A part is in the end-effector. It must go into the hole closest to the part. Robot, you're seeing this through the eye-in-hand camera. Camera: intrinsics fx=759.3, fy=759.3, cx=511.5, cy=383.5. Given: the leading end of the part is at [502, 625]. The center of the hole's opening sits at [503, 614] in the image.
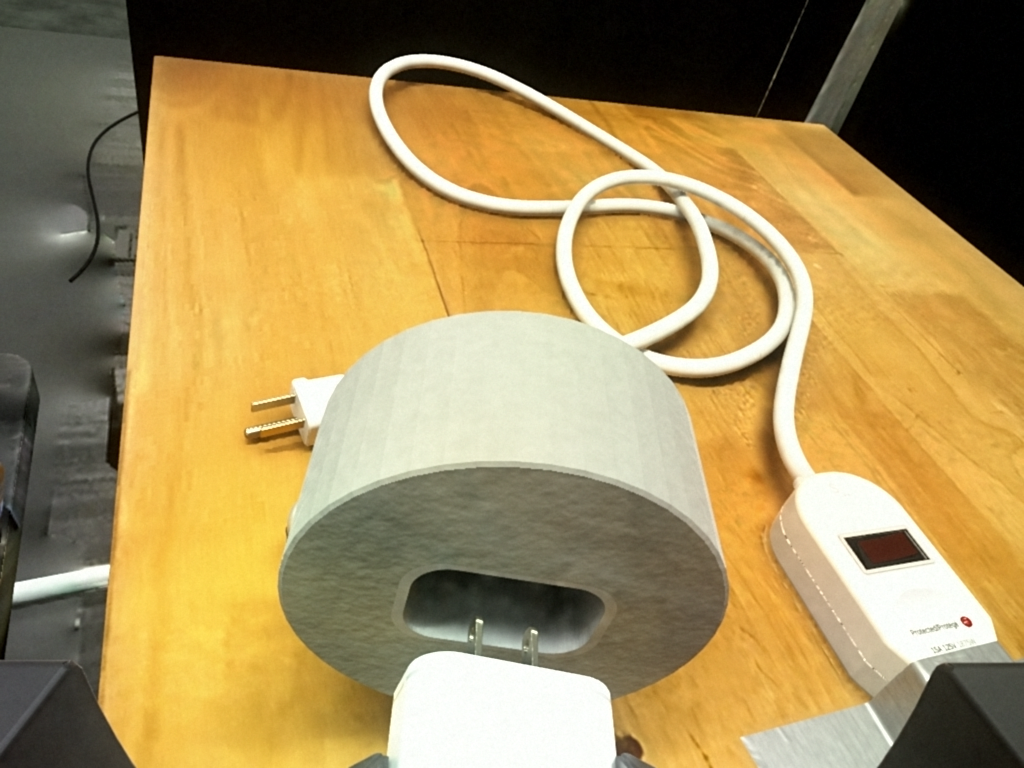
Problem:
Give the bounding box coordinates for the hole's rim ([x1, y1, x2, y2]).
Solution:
[403, 569, 605, 653]
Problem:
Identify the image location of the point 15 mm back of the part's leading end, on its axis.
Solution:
[502, 689]
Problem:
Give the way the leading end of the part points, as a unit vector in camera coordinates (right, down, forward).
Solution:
[0.00, -0.66, 0.75]
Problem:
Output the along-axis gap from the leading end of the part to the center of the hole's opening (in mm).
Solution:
4.5
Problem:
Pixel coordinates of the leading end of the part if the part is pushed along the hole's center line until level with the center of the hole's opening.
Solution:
[503, 607]
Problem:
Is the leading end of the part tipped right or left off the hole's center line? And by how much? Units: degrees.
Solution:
1 degree left
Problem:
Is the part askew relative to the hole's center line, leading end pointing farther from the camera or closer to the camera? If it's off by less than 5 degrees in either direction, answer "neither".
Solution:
neither
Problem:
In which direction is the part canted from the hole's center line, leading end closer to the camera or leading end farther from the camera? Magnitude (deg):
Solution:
0 degrees
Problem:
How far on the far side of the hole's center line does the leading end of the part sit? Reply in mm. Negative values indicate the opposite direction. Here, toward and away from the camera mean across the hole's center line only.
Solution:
-2.9
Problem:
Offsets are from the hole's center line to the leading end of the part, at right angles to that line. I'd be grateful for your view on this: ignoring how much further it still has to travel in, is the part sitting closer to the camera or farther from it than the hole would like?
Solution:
closer
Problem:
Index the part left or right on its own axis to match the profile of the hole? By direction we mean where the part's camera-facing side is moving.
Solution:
Left
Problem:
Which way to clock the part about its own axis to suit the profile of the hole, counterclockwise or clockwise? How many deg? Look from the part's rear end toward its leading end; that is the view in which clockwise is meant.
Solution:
6 degrees counterclockwise
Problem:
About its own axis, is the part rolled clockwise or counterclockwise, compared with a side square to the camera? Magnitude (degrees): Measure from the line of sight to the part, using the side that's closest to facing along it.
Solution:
19 degrees clockwise
